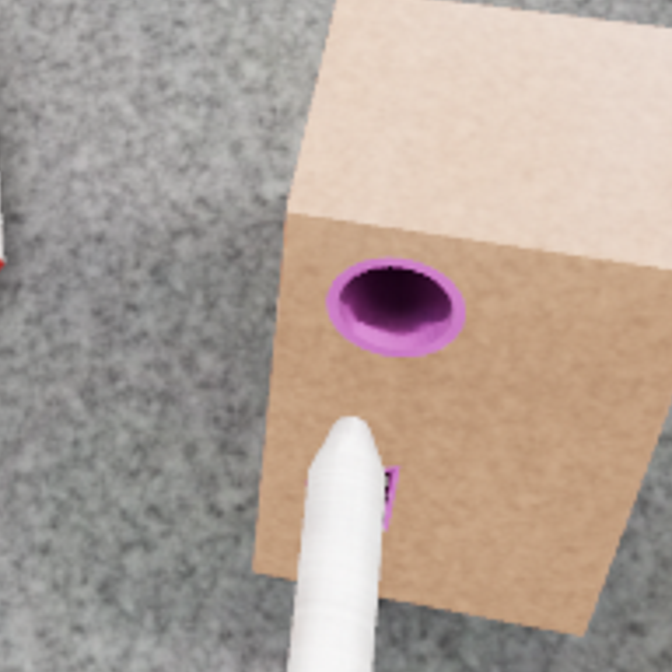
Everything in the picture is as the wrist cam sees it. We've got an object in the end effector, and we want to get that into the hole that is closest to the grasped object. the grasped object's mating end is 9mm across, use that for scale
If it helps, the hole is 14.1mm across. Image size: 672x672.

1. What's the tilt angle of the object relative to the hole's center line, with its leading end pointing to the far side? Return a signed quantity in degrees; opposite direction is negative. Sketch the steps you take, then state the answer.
If it were straight, the object would be seen about 49° from end-on
It's seen about 60° from end-on
Its back end leans 60 - 49 = 11° to the far side, so its leading end points to the near side
Answer: -11
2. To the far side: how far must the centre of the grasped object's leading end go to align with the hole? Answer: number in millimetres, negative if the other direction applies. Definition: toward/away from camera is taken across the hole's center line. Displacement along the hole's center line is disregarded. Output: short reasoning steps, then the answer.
Leading end at [352, 424], hole at [395, 308]
Gap along the axis ≈ 13.0 mm
Pushed straight in, it lands at [364, 348]
Its miss has a component of 43.9 px to the far side
Scale that way ≈ 5.66 px/mm
Offset = 43.9 / 5.66 = 7.8 mm
Answer: -7.8
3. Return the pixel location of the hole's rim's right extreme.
[453, 318]
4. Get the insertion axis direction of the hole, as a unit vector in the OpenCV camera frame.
[0.24, -0.67, 0.71]
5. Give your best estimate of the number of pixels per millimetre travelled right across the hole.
8.3
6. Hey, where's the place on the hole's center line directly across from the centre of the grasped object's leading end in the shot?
[384, 385]
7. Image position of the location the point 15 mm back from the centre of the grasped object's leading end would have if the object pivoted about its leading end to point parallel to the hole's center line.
[335, 521]
